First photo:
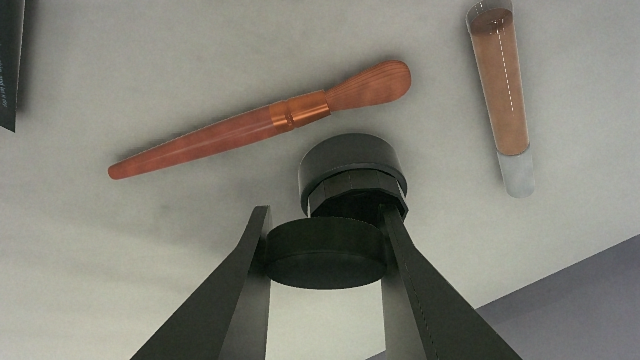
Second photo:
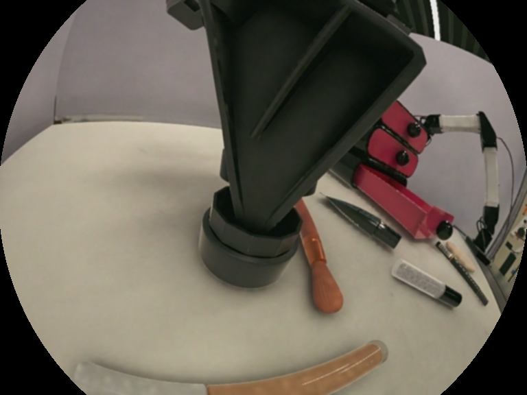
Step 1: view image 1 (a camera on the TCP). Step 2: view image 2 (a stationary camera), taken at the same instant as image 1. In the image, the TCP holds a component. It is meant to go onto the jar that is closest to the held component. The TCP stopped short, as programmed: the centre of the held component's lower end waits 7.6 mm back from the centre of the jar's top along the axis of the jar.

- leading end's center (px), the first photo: [325, 241]
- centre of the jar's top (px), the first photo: [358, 219]
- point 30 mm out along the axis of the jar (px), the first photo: [372, 288]
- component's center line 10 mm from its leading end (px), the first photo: [325, 266]
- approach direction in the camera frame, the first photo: [-0.10, -0.75, 0.66]
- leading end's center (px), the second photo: [267, 180]
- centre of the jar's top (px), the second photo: [259, 207]
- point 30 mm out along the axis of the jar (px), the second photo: [282, 141]
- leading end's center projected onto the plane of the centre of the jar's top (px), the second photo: [263, 194]
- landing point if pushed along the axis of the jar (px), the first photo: [323, 225]
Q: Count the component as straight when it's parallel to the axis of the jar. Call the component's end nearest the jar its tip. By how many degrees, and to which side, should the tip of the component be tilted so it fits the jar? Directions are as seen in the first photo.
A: 7° to the left
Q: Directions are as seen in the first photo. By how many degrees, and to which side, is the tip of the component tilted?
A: 7° to the right
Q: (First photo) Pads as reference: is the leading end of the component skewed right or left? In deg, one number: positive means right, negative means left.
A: 0
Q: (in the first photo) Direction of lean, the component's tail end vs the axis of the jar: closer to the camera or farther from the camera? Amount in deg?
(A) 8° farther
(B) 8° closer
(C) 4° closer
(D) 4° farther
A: A
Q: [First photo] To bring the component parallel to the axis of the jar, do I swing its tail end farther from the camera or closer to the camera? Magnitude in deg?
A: closer, 8°
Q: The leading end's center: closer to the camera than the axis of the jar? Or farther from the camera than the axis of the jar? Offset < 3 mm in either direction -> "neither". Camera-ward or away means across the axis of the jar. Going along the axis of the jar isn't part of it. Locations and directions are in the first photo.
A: neither
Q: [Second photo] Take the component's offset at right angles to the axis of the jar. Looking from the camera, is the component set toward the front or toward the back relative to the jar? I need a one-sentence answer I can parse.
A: It is set toward the back.
